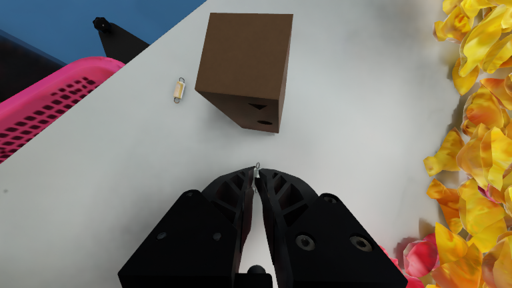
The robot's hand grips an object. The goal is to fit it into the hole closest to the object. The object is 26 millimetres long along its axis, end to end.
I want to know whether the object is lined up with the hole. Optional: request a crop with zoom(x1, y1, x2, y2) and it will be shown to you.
zoom(200, 100, 300, 200)
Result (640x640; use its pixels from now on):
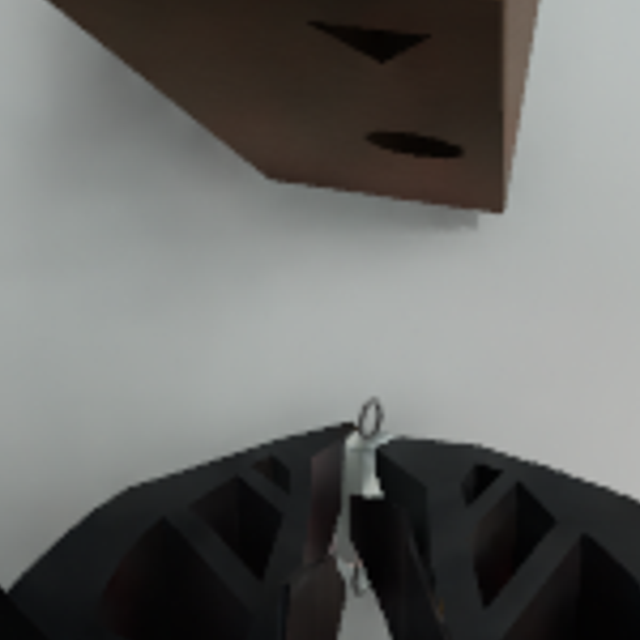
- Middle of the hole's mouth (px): (414, 145)
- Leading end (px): (371, 396)
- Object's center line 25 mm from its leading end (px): (363, 585)
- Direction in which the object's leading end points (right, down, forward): [0.04, -0.99, -0.16]
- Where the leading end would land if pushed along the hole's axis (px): (412, 158)

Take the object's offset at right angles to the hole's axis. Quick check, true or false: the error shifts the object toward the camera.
False

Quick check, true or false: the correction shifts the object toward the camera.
True

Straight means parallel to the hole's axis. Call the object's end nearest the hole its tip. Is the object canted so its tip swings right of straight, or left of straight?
Left

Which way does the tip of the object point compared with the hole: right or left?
Left

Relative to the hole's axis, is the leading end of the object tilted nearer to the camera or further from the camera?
Nearer

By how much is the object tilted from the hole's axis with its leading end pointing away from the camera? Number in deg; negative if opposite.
-13
